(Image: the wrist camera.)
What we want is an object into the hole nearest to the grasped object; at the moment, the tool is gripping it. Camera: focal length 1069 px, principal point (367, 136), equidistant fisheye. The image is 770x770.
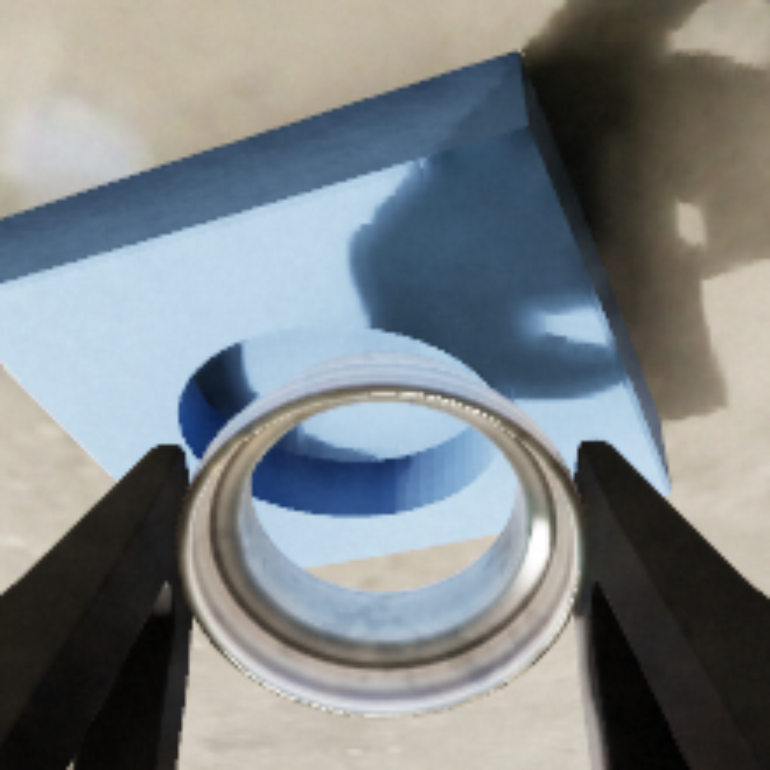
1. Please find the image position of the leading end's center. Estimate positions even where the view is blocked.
(383, 483)

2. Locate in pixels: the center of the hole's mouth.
(339, 433)

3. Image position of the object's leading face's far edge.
(375, 601)

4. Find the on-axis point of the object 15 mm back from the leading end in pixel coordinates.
(382, 556)

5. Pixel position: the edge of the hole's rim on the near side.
(342, 326)

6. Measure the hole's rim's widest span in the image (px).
325 px

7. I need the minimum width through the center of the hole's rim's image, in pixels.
190 px

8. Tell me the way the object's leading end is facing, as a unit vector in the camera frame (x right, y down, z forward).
[0.02, -0.20, 0.98]

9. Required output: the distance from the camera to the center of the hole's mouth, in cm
14.8 cm

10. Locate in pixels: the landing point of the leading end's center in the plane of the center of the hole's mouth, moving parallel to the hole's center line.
(387, 357)

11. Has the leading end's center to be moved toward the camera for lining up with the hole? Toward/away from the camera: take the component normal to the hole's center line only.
no

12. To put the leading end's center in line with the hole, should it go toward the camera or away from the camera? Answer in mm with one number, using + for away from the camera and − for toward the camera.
16.8

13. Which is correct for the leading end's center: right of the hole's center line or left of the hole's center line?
right

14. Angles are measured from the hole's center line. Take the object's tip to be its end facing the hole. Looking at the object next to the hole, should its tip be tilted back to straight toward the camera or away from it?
Its tip should be tilted back toward the camera.

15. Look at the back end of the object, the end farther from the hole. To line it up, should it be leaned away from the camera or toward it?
Away

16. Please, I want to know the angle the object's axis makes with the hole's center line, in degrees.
27 degrees
